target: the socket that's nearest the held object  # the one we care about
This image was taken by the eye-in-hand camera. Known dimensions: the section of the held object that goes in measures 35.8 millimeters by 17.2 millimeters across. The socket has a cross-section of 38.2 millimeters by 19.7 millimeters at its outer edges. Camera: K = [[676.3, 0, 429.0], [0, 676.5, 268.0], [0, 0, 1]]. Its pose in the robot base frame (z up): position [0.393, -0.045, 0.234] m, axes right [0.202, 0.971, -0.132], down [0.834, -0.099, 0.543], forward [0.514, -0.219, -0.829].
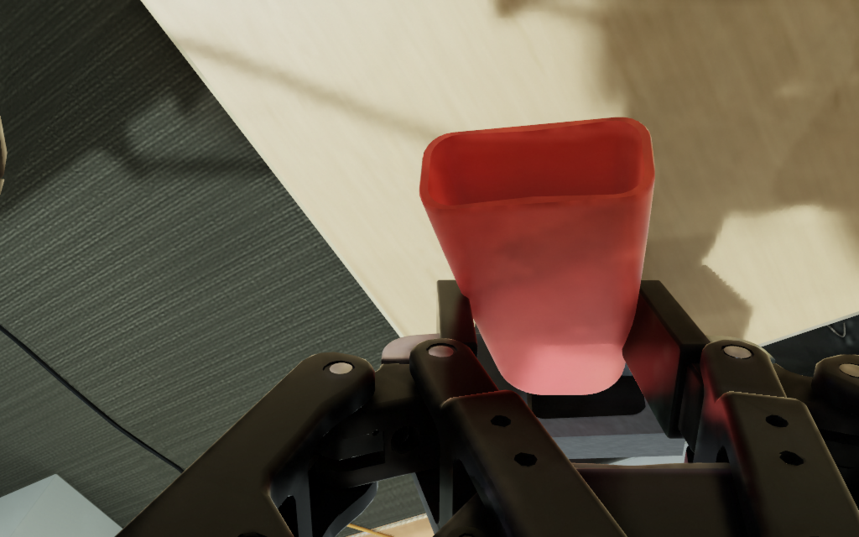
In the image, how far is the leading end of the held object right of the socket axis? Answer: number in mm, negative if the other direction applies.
-6.2
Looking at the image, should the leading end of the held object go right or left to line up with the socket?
right
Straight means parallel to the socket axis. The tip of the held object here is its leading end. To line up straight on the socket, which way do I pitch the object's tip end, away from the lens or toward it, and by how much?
Toward the lens, 4°
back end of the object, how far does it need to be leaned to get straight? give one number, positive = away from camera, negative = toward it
+4°
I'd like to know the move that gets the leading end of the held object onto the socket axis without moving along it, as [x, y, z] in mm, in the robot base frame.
[-0.2, 6.2, -0.5]
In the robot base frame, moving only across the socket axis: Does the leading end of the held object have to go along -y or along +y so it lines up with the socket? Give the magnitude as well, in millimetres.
6.2 mm +y
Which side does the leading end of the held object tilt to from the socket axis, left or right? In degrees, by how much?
1 deg left
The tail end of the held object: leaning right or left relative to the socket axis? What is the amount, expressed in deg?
1 deg right
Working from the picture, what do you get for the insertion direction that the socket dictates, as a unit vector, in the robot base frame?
[0.92, 0.00, -0.39]
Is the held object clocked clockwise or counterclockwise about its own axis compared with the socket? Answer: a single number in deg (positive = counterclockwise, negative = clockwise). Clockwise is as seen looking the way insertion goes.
-2
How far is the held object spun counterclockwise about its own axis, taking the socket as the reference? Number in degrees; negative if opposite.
-2
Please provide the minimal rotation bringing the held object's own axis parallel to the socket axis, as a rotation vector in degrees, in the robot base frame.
[0, -4, 1]
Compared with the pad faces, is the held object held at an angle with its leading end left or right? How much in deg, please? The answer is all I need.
13 deg right
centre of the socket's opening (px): (585, 388)
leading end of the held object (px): (563, 374)
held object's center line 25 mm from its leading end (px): (558, 341)
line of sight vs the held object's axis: 22 deg
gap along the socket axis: 13.0 mm
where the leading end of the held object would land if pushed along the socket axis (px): (566, 391)
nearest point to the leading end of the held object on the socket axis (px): (583, 371)
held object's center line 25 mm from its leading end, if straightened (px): (556, 336)
